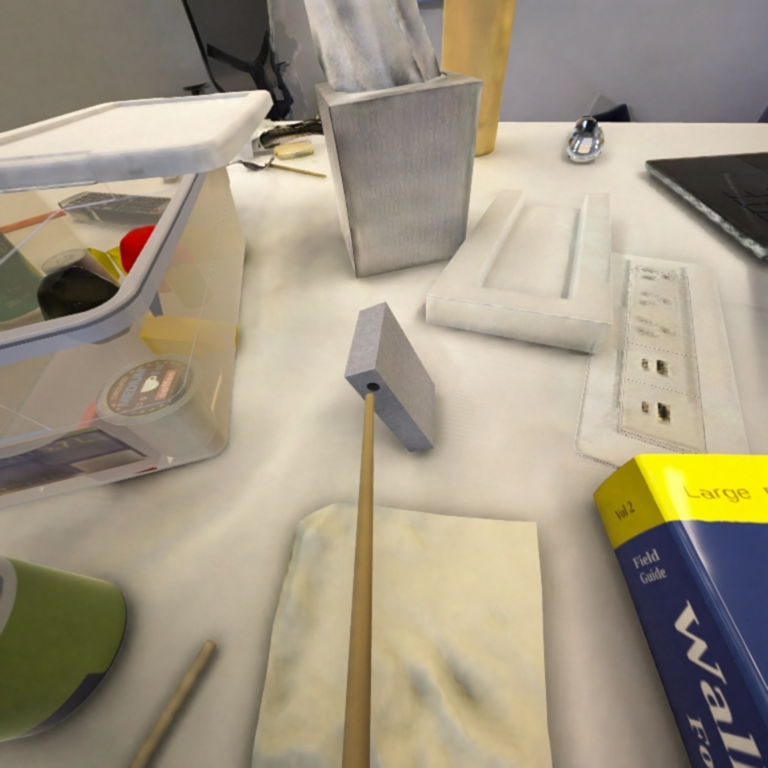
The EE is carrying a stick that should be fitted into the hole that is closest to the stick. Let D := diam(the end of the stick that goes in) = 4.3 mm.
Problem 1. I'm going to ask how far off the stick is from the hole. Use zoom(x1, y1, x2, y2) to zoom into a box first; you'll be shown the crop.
zoom(310, 340, 420, 450)
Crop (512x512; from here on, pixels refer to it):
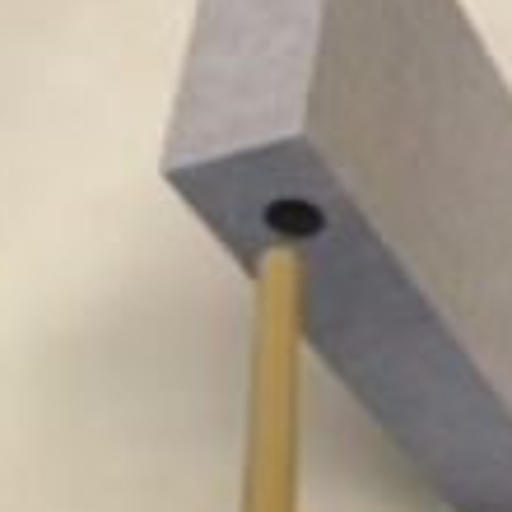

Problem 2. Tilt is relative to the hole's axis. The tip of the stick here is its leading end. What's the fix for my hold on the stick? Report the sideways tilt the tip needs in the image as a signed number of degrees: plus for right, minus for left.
5°

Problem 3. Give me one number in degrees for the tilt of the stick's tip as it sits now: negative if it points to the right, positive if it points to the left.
+5°

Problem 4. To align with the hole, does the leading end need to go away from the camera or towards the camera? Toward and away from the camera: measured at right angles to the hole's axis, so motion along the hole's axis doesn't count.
away

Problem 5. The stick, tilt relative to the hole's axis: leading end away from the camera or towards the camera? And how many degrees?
10° away

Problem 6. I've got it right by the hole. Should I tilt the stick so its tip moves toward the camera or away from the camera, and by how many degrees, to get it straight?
Tip toward the camera, 10°
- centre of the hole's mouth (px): [294, 218]
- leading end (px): [278, 260]
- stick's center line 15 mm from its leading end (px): [273, 384]
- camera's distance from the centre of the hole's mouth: 14.4 cm

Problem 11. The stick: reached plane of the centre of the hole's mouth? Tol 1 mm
no
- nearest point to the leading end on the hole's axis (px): [284, 282]
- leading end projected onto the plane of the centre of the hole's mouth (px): [289, 196]
